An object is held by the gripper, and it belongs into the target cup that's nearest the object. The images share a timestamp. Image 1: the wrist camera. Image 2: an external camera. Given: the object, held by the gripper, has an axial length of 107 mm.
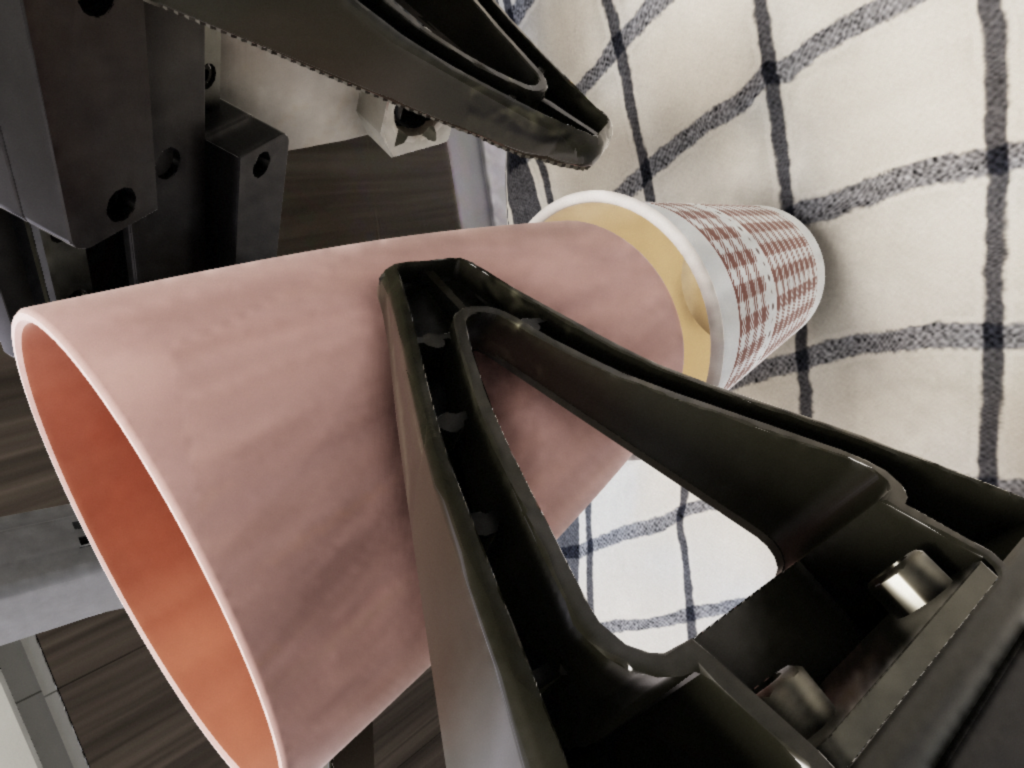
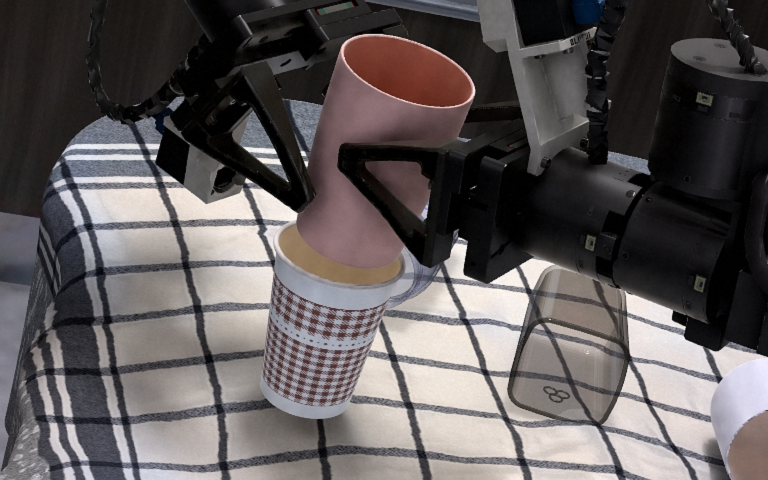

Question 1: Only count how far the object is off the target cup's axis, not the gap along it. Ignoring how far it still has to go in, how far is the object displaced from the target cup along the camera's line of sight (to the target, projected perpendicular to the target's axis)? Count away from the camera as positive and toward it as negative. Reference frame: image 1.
-2.7 mm

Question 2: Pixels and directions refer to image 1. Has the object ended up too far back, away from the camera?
No

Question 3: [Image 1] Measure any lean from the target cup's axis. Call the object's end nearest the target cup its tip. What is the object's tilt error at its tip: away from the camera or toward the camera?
The tip is off by 3° away from the camera.

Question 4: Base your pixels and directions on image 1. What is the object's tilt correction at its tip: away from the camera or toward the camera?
The tip needs 3° toward the camera.

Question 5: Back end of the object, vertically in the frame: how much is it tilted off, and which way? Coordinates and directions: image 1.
5°, down

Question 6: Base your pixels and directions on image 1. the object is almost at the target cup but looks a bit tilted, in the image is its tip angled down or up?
its tip is angled up.

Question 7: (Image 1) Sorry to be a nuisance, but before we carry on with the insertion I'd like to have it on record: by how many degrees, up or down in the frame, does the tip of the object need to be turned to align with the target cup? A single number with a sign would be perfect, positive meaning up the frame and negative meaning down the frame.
-5°
